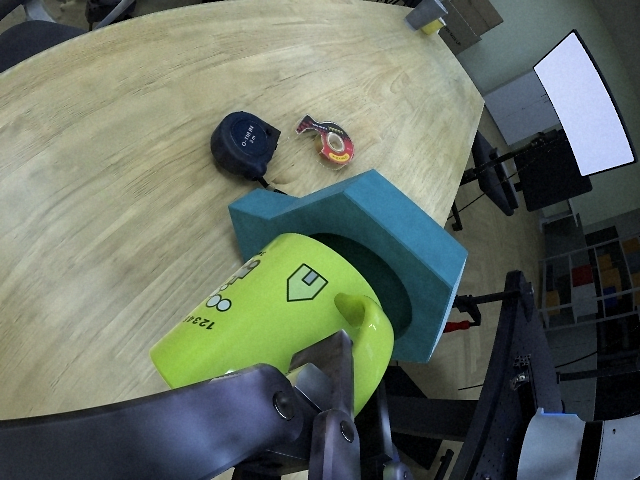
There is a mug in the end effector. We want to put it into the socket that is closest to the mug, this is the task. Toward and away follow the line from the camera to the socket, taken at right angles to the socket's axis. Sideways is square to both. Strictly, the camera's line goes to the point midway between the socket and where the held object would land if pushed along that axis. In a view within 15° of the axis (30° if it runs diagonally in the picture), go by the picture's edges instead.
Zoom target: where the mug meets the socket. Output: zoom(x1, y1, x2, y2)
zoom(230, 160, 480, 410)
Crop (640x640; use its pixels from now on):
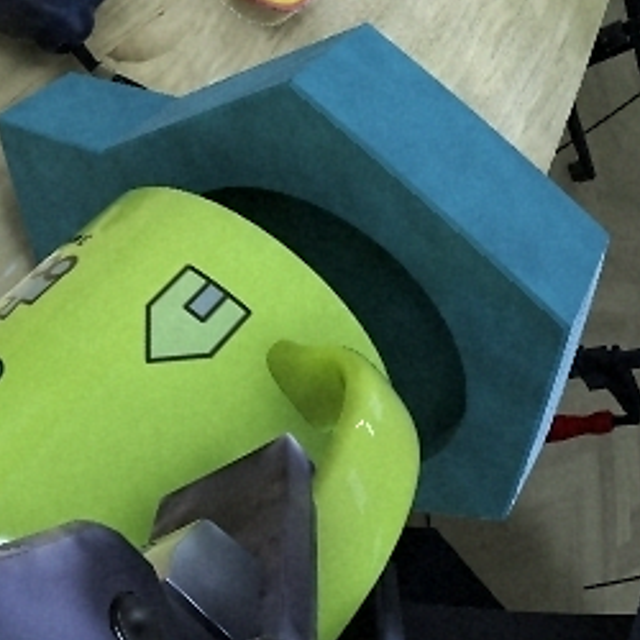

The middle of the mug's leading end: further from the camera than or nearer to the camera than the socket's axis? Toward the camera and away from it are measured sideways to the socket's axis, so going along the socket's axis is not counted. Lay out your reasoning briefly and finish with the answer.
Leading end at (241, 331), socket at (299, 342)
Gap along the axis ≈ 12.1 mm
Pushed straight in, it lands at (270, 300)
Its miss has a component of 12.0 px nearer to the camera
Scale that way ≈ 2.37 px/mm
Offset = 12.0 / 2.37 = 5.1 mm
Final answer: Nearer

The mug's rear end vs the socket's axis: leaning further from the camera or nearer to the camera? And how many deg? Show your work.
If it were straight, the mug would be seen about 57° from end-on
It's seen about 65° from end-on
Its rear end leans 65 - 57 = 8° further from the camera, so its leading end points nearer to the camera
Final answer: Further, 8°

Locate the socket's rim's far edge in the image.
(238, 404)

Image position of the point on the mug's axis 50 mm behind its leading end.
(94, 488)

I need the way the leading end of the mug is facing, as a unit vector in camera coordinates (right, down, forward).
[0.62, -0.59, 0.52]

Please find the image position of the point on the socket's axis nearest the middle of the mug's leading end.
(272, 374)
